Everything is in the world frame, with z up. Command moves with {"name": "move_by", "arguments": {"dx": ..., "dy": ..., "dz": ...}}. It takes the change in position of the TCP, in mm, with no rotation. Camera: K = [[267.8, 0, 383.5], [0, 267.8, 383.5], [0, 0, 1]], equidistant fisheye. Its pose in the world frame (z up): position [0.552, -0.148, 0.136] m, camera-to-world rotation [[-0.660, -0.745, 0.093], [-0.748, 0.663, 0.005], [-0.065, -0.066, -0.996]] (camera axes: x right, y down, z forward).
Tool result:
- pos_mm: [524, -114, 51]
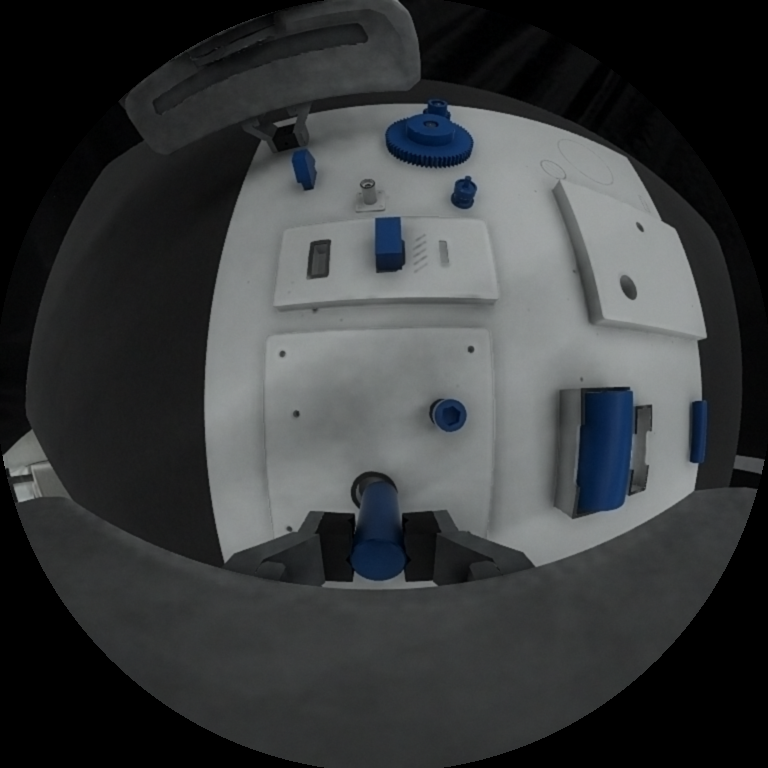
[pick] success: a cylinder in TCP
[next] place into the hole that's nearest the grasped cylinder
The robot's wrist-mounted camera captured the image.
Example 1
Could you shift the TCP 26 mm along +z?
{"name": "move_by", "arguments": {"dx": 0, "dy": 0, "dz": 26}}

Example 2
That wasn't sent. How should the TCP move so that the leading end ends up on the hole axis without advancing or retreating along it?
{"name": "move_by", "arguments": {"dx": 2, "dy": 2, "dz": 0}}
